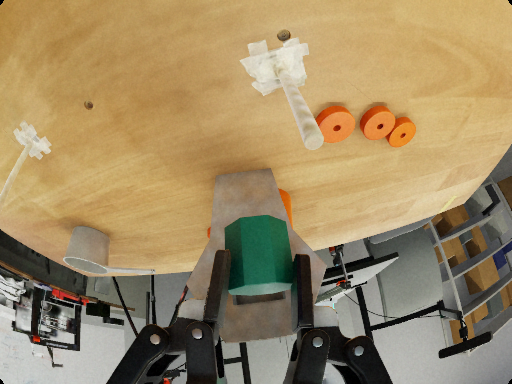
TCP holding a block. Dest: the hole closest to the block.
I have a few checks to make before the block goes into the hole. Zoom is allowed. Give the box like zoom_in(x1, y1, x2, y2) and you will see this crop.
zoom_in(200, 230, 310, 340)
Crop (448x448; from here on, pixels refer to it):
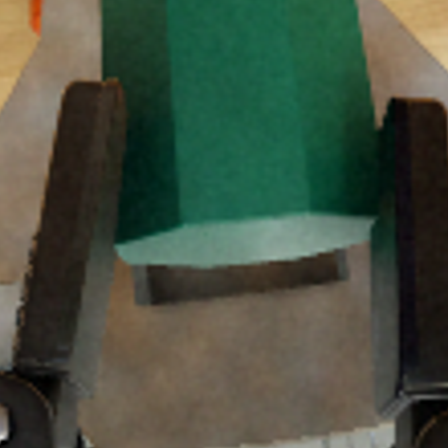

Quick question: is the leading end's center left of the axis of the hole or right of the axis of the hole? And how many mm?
3.9 mm right

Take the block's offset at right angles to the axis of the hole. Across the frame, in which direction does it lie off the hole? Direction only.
right

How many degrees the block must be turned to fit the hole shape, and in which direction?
2° counterclockwise

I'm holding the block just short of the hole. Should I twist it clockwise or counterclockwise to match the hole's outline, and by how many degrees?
Counterclockwise, 2 degrees.

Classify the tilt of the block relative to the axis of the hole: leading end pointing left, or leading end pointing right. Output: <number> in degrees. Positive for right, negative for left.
0

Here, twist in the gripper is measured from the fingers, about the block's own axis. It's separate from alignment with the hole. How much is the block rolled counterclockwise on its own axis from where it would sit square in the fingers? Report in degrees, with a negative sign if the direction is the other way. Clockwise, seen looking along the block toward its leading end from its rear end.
9

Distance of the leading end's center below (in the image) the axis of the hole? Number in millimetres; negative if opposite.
-0.8

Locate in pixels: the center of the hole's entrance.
(229, 192)

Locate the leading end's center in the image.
(242, 150)

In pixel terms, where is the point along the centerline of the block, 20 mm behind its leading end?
(236, 114)

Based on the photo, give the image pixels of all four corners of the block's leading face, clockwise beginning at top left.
(179, 49), (285, 38), (312, 256), (195, 268)

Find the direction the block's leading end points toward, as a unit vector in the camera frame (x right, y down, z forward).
[0.06, 0.57, 0.82]

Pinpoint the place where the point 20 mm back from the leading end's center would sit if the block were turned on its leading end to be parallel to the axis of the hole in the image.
(237, 113)

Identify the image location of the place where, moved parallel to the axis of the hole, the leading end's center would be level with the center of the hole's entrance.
(248, 188)
